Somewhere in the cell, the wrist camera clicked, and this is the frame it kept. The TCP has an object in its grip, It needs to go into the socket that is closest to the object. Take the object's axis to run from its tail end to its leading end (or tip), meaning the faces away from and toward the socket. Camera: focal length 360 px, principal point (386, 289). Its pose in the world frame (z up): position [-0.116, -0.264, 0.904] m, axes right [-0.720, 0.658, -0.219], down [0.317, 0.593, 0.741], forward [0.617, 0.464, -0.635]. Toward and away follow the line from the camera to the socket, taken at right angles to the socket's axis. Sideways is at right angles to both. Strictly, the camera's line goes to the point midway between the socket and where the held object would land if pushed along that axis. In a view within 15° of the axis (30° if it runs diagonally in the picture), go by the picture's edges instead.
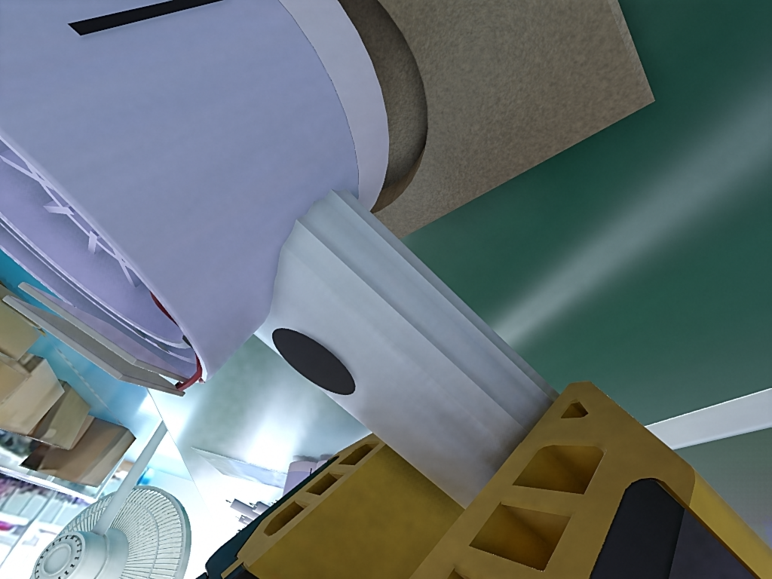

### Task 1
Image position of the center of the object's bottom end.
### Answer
(274, 113)
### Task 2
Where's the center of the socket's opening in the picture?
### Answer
(303, 119)
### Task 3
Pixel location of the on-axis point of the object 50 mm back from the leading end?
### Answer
(63, 231)
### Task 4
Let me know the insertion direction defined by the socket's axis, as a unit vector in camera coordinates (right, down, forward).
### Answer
[0.22, -0.74, 0.64]
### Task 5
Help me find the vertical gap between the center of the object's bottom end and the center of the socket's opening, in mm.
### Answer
13.6 mm
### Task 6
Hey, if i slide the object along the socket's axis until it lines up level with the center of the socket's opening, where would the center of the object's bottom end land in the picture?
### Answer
(296, 91)
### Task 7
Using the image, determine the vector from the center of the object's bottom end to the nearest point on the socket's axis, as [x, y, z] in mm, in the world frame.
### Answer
[4.5, 5.8, 0.0]
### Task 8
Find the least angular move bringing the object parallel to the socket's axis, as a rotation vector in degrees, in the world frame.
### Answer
[-11, -11, 0]
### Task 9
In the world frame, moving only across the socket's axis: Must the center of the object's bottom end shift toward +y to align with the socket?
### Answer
yes
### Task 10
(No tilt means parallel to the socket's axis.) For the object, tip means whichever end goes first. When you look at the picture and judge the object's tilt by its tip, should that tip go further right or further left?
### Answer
The tip should go further left.
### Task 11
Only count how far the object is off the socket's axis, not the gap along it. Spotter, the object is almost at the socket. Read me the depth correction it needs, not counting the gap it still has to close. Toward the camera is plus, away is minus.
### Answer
-4.5 mm
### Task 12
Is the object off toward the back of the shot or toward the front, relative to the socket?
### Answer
Toward the front
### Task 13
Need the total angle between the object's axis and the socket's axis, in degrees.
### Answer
16 degrees
